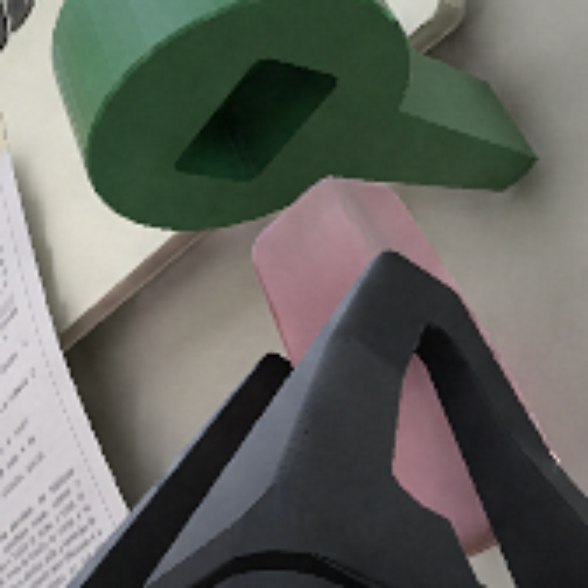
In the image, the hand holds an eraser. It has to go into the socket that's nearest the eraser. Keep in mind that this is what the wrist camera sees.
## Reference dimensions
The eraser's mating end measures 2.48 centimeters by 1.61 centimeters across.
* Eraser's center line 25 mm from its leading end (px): [382, 340]
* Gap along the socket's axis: 1.7 cm
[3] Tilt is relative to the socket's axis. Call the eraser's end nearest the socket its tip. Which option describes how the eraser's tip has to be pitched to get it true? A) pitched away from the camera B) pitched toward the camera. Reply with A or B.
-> A
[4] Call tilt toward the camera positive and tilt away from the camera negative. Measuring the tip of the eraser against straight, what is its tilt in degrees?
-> +5°
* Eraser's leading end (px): [314, 210]
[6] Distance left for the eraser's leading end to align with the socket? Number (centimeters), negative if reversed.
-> 0.2
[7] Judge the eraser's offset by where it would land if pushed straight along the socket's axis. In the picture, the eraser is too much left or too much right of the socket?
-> Too much right
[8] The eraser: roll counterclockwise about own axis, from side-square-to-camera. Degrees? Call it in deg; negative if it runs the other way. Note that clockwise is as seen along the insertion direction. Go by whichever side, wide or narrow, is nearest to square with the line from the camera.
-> 33
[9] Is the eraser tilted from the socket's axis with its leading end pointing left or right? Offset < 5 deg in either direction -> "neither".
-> neither
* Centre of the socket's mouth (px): [255, 124]
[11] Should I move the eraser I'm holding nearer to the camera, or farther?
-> I should move it nearer.
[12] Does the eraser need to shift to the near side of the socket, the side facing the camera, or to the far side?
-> near
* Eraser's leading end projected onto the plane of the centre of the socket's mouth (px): [276, 135]
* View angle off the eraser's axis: 64 deg
